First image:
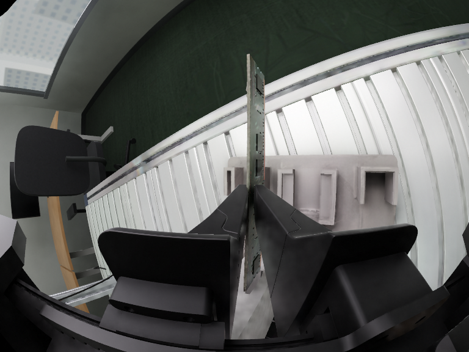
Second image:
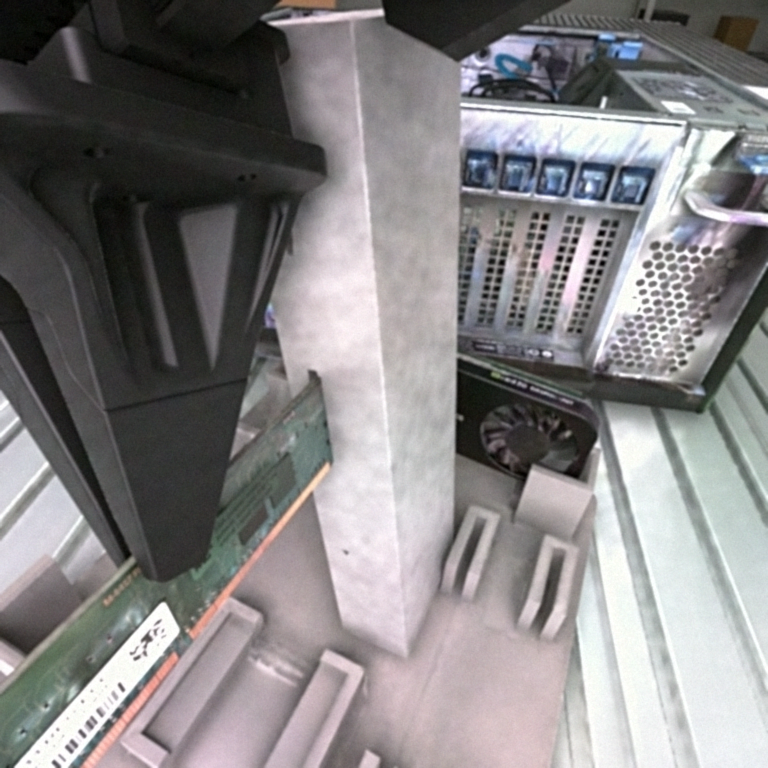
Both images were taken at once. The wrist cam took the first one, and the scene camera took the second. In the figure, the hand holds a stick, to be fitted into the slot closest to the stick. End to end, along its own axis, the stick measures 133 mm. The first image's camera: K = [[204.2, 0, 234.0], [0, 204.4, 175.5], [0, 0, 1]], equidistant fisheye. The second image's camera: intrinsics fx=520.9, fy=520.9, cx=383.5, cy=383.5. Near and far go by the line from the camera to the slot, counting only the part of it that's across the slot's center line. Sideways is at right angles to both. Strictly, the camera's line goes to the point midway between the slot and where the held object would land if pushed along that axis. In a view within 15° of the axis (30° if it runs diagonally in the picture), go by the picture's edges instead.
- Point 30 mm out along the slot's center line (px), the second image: (256, 491)
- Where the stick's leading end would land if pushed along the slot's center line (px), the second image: (327, 420)
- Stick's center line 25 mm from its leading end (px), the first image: (254, 244)
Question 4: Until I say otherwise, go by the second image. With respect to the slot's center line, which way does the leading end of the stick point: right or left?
Right
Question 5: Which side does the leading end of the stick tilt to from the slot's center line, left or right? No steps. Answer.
Right
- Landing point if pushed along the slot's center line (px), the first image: (252, 280)
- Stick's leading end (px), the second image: (326, 421)
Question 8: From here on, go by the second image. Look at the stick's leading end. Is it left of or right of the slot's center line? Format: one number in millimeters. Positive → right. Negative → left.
2.2
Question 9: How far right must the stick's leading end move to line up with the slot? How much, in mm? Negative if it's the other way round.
-2.2
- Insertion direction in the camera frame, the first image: [-0.01, 1.00, 0.02]
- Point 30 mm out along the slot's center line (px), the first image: (257, 238)
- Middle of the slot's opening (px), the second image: (320, 415)
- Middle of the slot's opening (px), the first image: (255, 281)
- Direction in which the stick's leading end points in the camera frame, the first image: [-0.01, 1.00, 0.05]
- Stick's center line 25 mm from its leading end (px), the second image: (272, 482)
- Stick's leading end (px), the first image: (252, 279)
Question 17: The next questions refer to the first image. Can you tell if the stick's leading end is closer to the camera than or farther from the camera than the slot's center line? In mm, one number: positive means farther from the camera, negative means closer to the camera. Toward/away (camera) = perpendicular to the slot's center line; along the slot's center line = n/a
1.6
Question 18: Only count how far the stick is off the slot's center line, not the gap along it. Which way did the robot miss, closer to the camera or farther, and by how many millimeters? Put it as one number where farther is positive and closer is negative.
+1.6 mm
